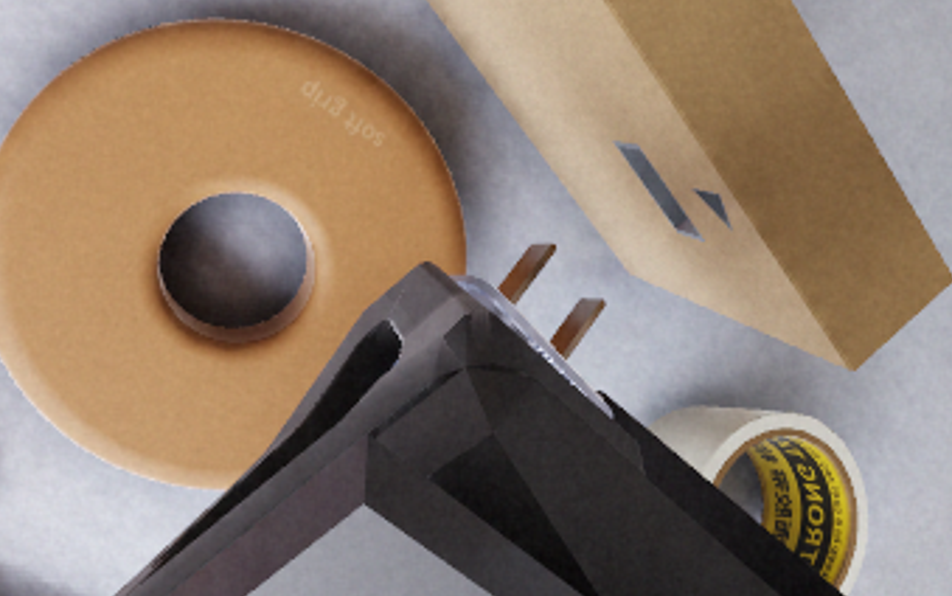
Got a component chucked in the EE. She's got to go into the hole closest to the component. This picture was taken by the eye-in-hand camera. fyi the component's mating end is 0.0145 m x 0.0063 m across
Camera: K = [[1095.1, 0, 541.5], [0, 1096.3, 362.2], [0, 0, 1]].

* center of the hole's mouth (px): [658, 191]
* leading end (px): [569, 273]
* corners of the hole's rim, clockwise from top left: [617, 146], [640, 150], [700, 236], [675, 228]
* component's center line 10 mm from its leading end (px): [534, 320]
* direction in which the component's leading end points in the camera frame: [0.56, -0.77, 0.32]
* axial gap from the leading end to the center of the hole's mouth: 19.7 mm
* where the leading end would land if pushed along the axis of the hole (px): [661, 193]

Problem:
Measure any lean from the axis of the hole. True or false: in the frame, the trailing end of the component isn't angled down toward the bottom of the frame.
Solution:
False

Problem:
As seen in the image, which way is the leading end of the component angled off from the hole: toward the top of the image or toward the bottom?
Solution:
top

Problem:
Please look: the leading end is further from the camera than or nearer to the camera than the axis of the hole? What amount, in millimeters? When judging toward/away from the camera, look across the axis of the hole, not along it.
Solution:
nearer, 0.4 mm

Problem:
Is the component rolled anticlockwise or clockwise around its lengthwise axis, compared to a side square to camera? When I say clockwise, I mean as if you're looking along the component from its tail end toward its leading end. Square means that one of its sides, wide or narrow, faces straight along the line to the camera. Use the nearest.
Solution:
clockwise

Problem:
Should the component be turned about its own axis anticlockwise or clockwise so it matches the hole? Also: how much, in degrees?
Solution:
anticlockwise, 4°

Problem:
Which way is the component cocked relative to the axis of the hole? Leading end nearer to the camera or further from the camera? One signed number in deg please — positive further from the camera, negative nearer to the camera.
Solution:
+15
